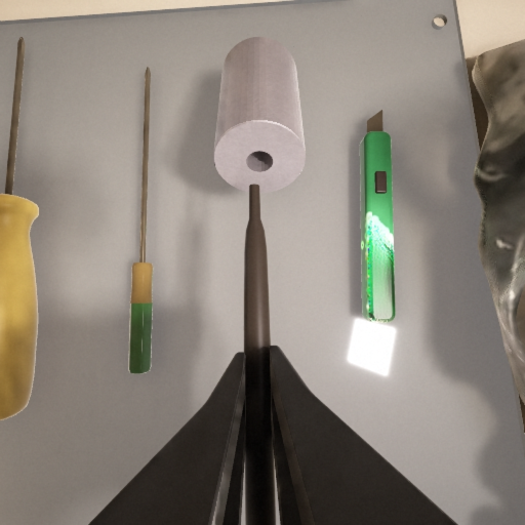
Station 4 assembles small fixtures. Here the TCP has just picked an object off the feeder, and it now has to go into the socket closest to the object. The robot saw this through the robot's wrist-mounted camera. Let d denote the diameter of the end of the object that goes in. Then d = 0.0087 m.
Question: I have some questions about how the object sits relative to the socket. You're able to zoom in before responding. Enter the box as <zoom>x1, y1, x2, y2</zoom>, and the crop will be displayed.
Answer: <zoom>160, 140, 320, 300</zoom>
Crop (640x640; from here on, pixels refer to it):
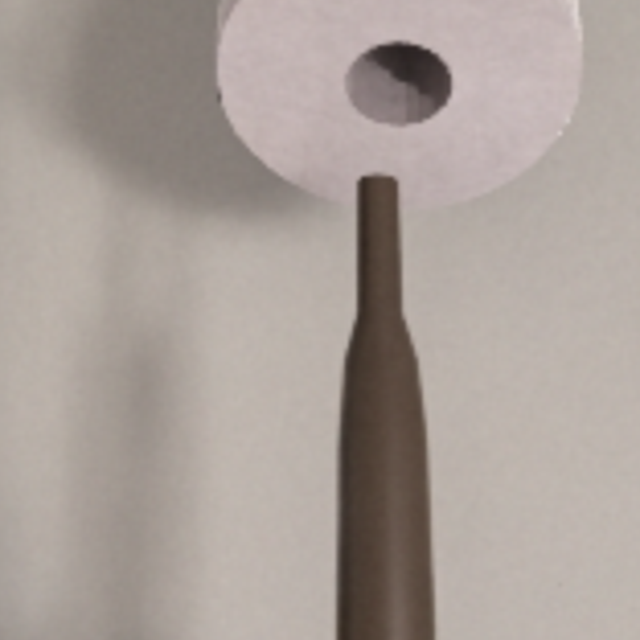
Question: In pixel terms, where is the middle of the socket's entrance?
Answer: [398, 85]
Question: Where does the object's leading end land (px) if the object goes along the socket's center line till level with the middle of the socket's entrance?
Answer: [378, 88]
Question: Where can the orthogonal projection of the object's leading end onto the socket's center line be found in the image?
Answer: [399, 180]
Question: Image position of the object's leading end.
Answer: [378, 183]
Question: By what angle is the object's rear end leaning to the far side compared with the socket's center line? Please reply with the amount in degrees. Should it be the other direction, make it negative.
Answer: +18
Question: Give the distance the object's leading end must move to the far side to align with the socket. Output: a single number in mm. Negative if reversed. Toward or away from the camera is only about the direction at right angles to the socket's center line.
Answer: -0.4
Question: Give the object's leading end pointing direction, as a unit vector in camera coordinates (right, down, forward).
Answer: [-0.02, -0.98, 0.21]
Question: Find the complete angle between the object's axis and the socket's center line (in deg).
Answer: 18°
